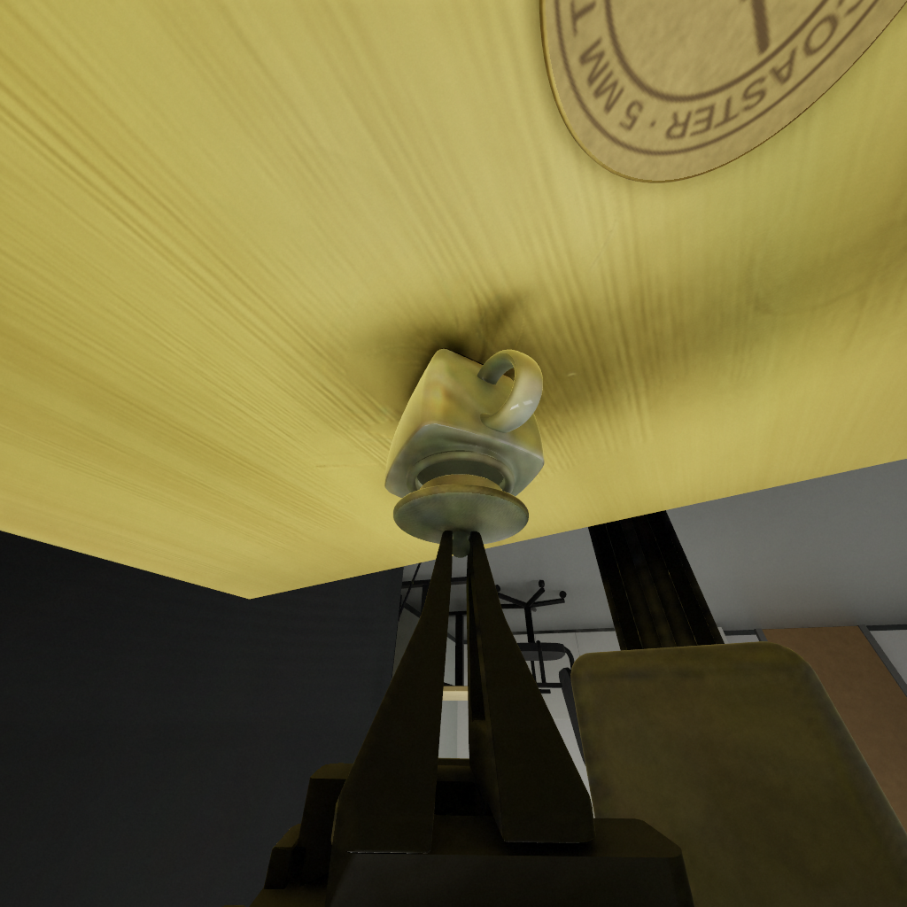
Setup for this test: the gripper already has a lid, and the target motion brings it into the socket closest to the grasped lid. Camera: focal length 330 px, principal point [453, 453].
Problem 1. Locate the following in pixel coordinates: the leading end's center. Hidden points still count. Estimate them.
[460, 495]
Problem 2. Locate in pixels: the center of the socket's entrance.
[459, 488]
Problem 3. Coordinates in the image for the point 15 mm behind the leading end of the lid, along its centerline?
[460, 528]
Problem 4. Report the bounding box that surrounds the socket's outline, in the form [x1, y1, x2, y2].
[413, 460, 505, 511]
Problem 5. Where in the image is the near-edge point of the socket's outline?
[459, 460]
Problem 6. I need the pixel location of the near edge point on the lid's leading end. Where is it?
[460, 473]
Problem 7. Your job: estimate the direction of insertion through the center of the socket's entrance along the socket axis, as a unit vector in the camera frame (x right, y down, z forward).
[0.01, -0.78, 0.63]
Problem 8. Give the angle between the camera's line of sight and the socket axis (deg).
57.1
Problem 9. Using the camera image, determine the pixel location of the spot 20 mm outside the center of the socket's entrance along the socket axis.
[459, 530]
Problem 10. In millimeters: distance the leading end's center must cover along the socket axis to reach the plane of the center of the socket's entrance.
4.5 mm
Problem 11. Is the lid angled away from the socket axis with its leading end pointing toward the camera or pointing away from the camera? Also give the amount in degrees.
4.3° toward
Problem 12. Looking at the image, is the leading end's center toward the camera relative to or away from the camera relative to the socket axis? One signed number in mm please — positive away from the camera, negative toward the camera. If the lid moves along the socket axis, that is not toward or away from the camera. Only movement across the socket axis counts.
-1.7
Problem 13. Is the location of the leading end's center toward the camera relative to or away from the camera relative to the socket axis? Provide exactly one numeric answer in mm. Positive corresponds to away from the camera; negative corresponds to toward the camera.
-1.7
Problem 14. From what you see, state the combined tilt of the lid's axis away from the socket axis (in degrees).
4.3
